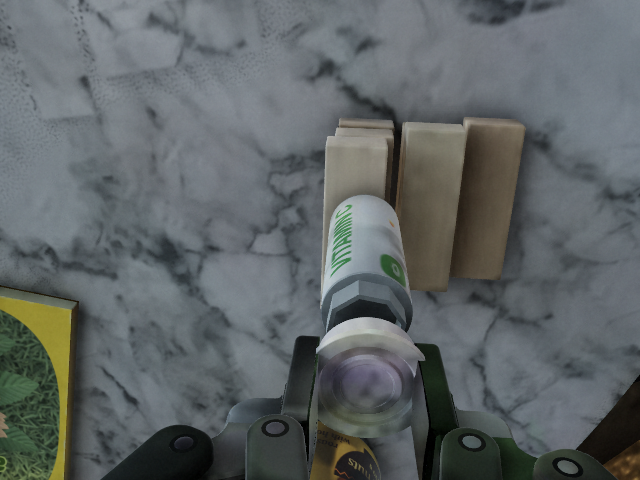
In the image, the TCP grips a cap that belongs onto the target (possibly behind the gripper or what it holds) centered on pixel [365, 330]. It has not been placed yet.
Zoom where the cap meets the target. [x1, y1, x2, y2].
[310, 300, 460, 450]
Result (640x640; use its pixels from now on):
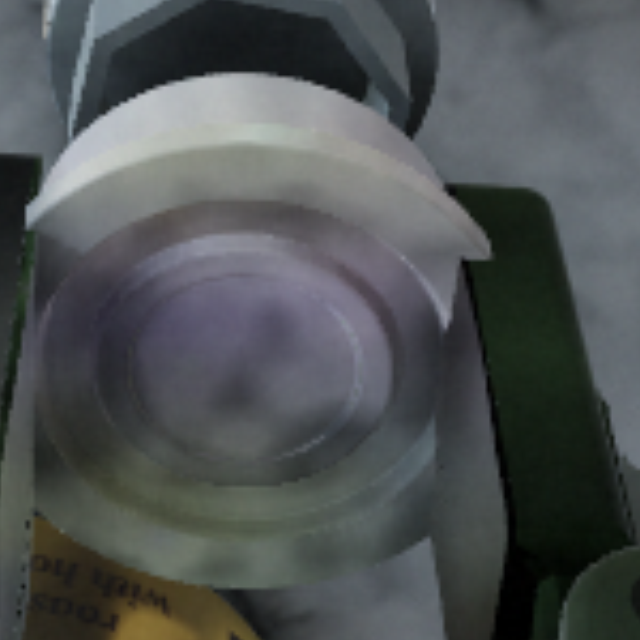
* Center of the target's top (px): (237, 128)
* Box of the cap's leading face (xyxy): [28, 69, 456, 422]
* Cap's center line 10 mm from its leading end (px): (243, 345)
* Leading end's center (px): (242, 251)
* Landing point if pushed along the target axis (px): (240, 192)
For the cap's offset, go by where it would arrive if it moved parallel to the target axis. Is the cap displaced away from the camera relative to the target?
Yes
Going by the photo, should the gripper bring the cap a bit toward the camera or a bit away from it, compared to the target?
A bit toward the camera, 5 mm.
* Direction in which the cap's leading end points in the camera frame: [0.06, -0.43, 0.90]
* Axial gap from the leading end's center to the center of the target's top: 7 mm
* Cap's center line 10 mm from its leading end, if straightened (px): (244, 341)
